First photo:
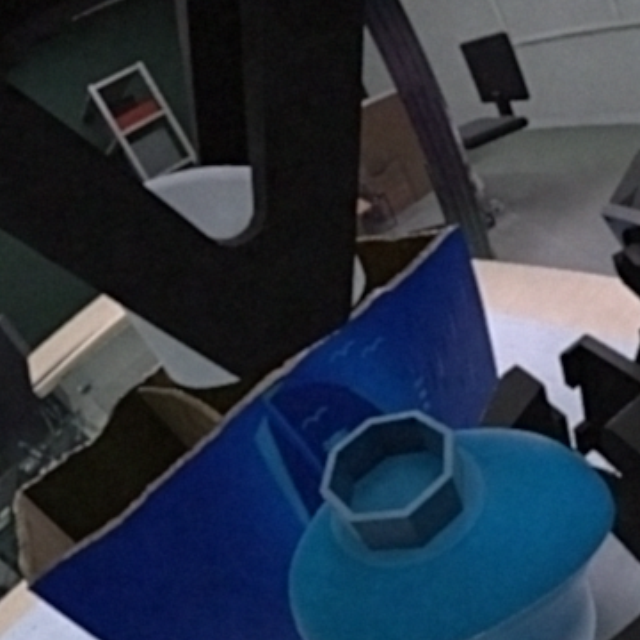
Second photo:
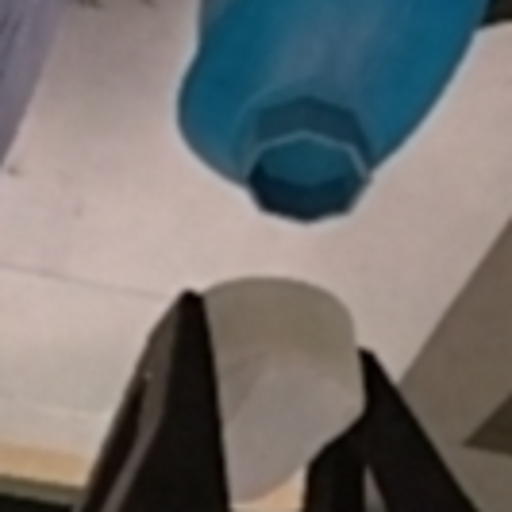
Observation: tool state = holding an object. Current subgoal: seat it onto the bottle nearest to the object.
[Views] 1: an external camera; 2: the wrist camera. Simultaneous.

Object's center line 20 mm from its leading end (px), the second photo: [264, 438]
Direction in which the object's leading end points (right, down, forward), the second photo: [0.00, -0.69, 0.72]
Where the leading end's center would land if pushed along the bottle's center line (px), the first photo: [351, 467]
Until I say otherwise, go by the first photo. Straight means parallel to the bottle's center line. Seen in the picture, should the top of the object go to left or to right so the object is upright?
left
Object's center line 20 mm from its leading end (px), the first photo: [196, 191]
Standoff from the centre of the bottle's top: 35.1 mm
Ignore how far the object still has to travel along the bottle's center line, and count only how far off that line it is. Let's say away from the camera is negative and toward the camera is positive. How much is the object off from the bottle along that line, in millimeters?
-3.1 mm
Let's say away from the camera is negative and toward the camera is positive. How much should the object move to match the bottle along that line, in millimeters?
+3.1 mm
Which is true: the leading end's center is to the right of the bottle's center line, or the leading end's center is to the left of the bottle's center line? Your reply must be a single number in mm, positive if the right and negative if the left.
-6.1
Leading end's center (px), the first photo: [260, 313]
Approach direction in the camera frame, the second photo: [0.05, -0.70, 0.71]
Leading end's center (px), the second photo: [264, 333]
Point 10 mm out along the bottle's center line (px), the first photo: [367, 424]
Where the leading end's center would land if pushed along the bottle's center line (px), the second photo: [274, 190]
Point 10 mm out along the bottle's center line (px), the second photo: [303, 217]
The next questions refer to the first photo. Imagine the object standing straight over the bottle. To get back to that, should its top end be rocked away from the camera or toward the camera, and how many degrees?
Away from the camera, 2.2 degrees.
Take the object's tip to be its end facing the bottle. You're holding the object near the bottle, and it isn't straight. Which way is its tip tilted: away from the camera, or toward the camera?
away
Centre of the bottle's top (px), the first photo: [386, 462]
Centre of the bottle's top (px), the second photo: [305, 181]
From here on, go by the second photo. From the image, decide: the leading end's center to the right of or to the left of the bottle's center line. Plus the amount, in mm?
Left, 6.1 mm
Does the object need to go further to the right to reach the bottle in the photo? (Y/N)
Y
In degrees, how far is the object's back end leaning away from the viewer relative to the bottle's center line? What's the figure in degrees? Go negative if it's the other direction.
-0.9
